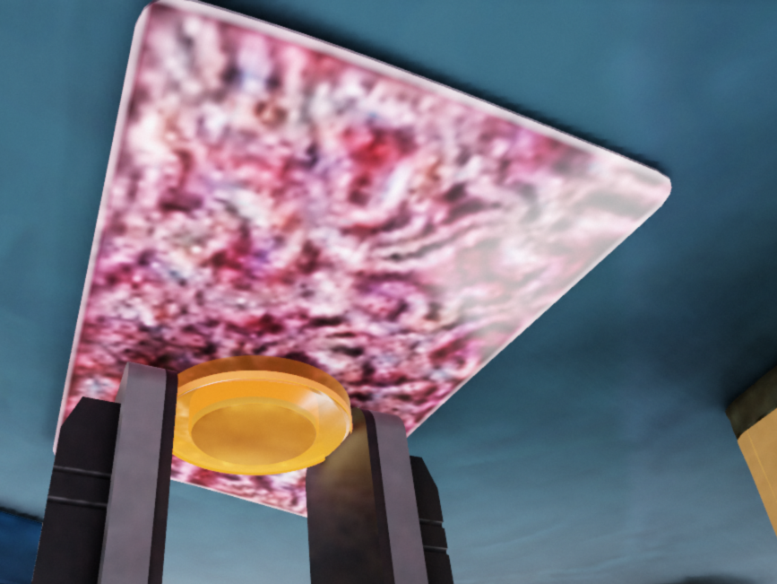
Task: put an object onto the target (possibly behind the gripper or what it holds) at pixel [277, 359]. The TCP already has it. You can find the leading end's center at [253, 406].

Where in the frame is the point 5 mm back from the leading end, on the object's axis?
[253, 435]

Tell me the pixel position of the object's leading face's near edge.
[254, 349]

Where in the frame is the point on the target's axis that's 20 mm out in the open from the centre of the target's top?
[274, 482]

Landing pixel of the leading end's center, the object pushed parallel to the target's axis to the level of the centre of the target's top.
[254, 388]

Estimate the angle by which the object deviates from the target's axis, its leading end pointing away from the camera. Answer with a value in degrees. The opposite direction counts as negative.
-1

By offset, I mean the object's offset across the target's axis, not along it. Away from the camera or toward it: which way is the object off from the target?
away

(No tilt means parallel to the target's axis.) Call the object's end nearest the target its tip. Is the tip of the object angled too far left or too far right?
Too far left

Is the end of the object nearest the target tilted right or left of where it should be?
left

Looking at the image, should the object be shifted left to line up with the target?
No

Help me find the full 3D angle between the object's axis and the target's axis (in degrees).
2°
